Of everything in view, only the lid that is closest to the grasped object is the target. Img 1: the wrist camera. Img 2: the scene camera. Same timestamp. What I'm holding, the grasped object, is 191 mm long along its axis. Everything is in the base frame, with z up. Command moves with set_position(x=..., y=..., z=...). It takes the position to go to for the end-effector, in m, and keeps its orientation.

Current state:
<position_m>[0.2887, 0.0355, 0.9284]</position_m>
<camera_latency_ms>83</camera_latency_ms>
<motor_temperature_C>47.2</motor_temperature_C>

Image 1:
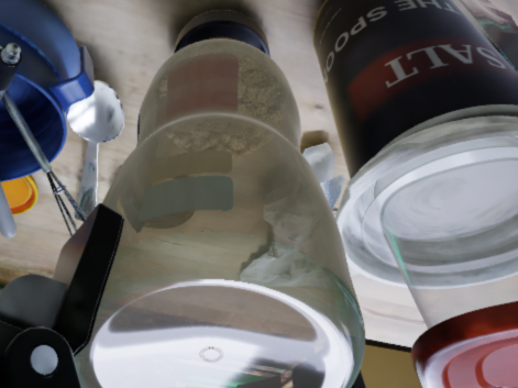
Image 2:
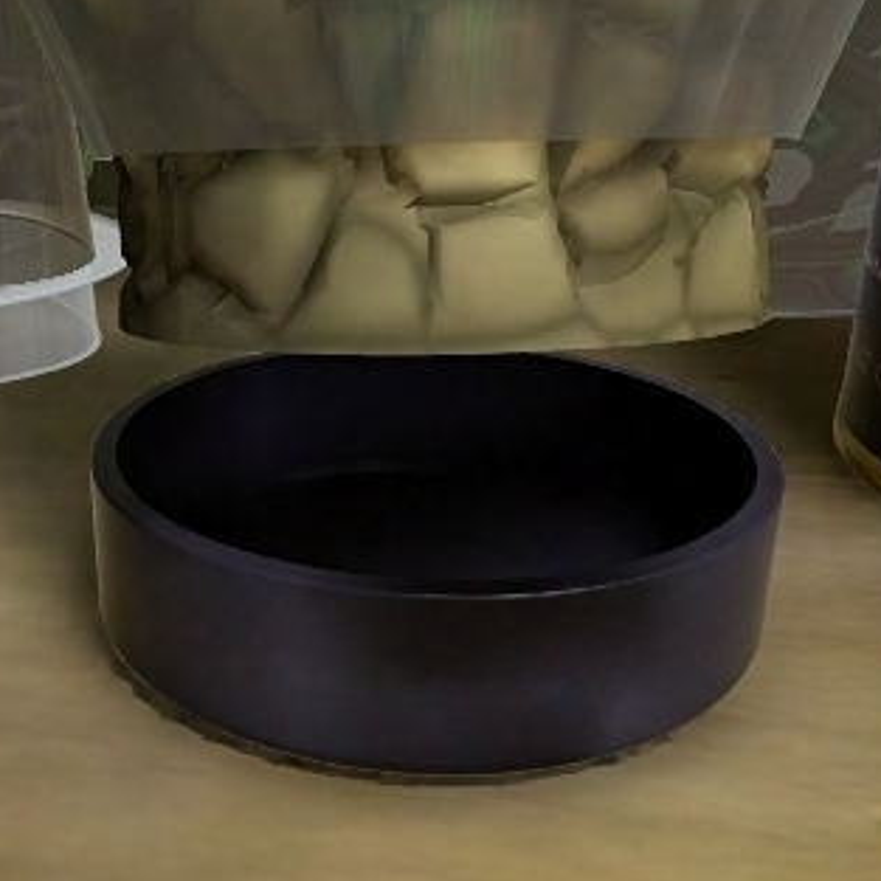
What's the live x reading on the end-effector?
0.2887 m
